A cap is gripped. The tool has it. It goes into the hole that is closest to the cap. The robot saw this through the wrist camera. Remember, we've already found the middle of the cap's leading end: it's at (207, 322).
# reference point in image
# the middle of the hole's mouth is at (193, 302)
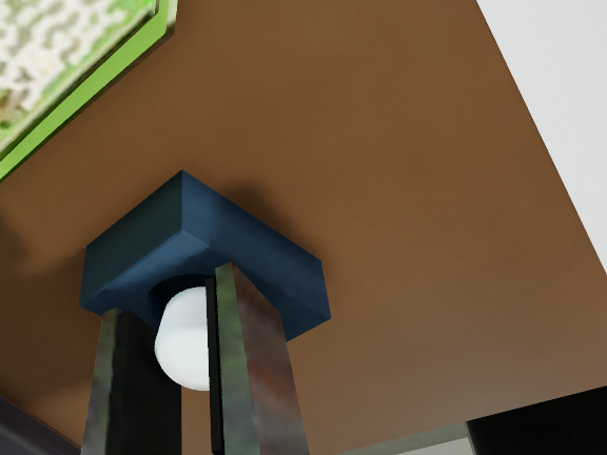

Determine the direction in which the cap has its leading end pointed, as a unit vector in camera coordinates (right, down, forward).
[0.13, -0.50, 0.86]

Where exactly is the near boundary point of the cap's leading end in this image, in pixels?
(209, 287)

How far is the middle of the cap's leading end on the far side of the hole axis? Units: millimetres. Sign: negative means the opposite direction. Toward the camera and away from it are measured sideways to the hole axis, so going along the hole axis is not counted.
-0.3

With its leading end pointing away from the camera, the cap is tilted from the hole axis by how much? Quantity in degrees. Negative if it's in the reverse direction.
16

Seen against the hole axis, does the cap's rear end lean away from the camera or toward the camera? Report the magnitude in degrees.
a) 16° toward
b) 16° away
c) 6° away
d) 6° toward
a

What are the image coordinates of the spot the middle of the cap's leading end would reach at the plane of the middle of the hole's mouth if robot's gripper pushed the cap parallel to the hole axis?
(207, 301)

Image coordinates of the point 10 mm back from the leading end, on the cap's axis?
(201, 351)

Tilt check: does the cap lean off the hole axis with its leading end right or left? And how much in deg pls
9° right

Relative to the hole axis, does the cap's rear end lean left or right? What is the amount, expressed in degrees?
9° left
